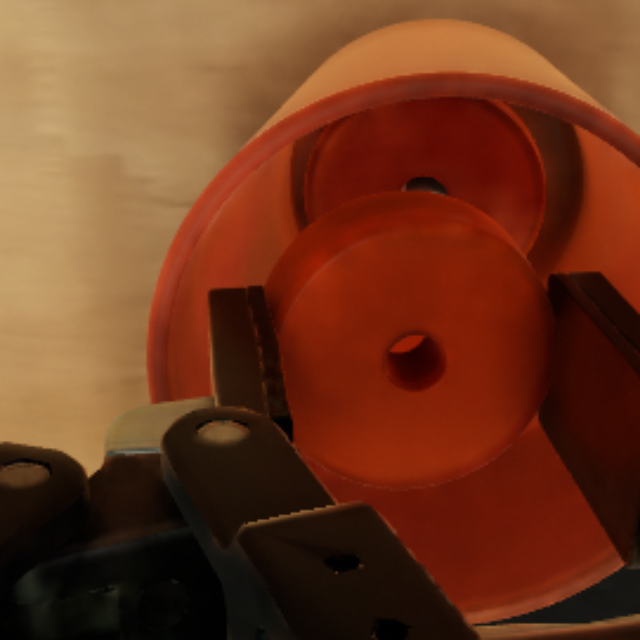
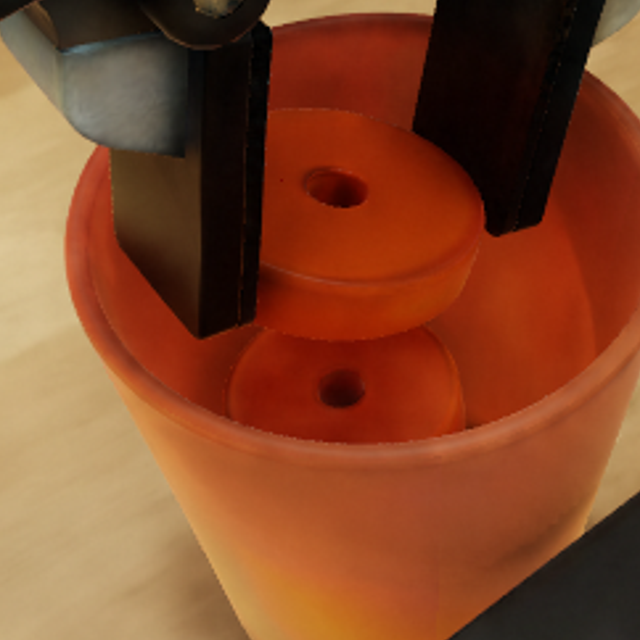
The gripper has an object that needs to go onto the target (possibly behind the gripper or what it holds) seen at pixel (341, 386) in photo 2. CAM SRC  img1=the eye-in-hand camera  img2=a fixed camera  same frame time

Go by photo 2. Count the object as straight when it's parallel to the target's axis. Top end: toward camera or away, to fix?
toward
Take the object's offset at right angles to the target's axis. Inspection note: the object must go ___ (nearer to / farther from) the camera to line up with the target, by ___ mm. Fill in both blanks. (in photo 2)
Farther from, 5.2 mm
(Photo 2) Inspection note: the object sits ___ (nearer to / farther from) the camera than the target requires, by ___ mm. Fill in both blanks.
Nearer to, 5.2 mm
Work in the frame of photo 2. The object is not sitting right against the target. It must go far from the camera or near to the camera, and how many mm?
Far from the camera, by 5.2 mm.
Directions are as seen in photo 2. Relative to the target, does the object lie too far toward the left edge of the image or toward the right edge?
It lies too far toward the left edge.
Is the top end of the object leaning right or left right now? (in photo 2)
Right
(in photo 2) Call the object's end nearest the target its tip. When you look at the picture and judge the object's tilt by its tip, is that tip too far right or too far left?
The tip is too far left.
